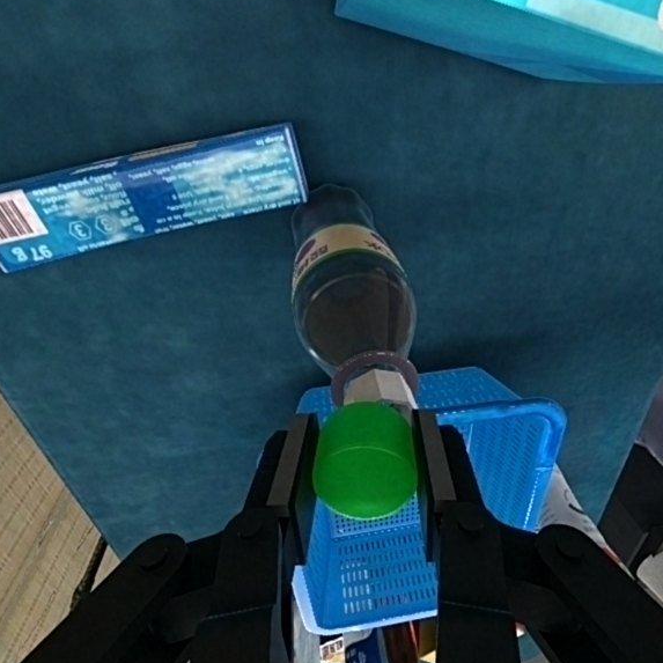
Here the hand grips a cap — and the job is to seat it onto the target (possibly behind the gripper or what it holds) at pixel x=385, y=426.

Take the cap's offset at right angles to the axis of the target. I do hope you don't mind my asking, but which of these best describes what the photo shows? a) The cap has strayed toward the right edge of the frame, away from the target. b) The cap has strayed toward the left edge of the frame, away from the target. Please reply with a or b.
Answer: b
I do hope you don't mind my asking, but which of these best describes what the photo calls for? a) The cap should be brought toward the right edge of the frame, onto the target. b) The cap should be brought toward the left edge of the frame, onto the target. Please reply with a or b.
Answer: a
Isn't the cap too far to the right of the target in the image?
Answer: No
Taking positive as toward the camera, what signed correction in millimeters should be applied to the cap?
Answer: -1.5 mm
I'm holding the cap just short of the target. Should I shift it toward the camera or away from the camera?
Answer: I should shift it away from the camera.
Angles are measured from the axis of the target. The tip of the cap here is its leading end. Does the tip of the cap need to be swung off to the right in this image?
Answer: No.
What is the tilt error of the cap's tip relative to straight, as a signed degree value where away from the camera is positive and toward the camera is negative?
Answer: +9°
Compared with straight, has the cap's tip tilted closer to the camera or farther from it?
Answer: Farther from the camera.
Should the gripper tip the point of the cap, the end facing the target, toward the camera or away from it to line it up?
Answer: Toward the camera
